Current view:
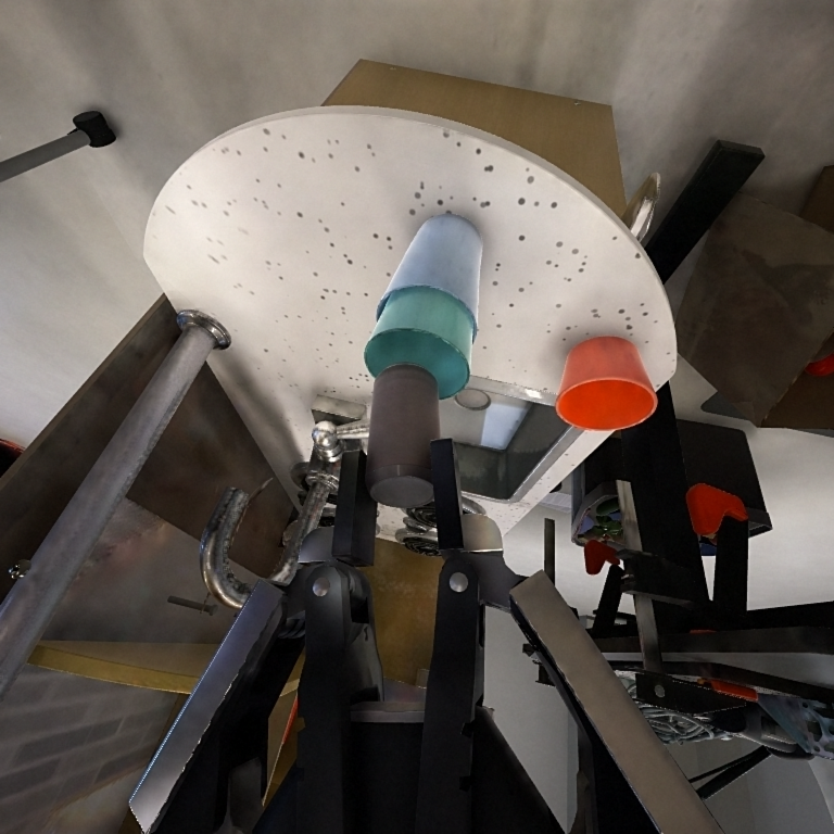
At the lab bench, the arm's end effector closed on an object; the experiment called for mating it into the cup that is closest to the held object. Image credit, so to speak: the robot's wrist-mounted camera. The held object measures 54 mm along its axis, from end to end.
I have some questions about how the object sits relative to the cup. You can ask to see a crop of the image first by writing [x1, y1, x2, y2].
[290, 260, 550, 520]
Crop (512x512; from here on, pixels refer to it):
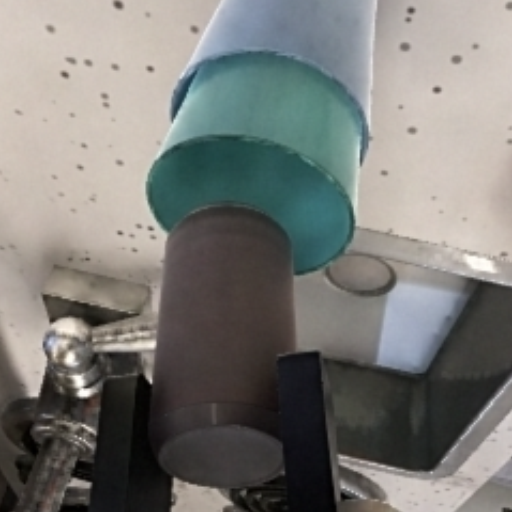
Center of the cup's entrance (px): [248, 213]
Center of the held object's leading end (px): [229, 240]
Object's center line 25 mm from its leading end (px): [227, 330]
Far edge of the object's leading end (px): [220, 277]
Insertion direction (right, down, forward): [0.21, -0.83, 0.52]
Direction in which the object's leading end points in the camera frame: [0.00, -0.78, 0.63]
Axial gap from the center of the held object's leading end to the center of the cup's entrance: 7.9 mm
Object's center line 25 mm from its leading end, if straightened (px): [201, 335]
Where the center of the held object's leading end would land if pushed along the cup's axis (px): [236, 213]

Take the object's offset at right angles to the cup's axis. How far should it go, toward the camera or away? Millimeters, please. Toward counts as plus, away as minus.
+1.2 mm

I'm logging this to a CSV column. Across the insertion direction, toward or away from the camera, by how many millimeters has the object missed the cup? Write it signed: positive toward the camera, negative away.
-1.2

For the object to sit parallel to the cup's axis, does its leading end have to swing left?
No

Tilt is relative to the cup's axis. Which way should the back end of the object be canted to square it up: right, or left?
It should be canted left.

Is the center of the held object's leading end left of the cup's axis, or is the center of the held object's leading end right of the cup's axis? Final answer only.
Left

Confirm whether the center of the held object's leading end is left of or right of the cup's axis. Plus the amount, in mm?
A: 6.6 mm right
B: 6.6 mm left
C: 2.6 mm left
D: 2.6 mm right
C

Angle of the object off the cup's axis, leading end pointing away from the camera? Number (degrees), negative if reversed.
9.1
